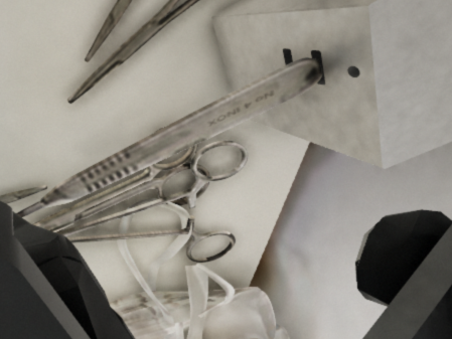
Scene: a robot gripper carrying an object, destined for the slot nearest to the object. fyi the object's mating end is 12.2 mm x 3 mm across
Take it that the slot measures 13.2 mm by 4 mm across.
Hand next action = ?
Swing the object's rear end 4° towards the camera, pivoting on its leading end. Move the object 2.3 mm away from the camera. Then push it straight in.
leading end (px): [318, 67]
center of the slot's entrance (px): [318, 67]
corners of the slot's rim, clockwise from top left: [310, 50], [320, 50], [325, 85], [316, 83]
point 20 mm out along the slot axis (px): [259, 96]
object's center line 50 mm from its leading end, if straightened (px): [177, 136]
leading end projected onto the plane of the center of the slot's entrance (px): [322, 65]
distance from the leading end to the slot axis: 2.3 mm
